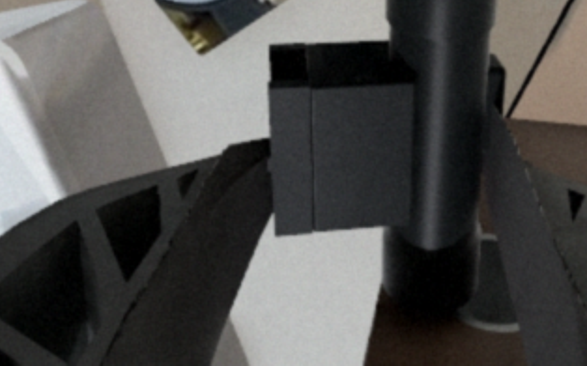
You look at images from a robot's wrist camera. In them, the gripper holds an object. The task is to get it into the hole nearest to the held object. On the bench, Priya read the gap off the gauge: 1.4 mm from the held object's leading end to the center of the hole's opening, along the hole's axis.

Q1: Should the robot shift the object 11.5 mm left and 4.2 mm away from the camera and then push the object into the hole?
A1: Not yet. That move goes the wrong way. Move the object 11.5 mm right and 4.2 mm away from the camera. Then slide it straight in.

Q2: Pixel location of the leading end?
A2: (429, 282)

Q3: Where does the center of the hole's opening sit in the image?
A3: (493, 278)

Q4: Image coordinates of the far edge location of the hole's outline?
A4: (493, 239)

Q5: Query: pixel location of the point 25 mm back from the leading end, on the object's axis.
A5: (434, 164)

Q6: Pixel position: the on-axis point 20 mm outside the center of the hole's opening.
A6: (501, 190)

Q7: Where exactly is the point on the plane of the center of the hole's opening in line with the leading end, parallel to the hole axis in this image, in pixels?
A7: (429, 288)
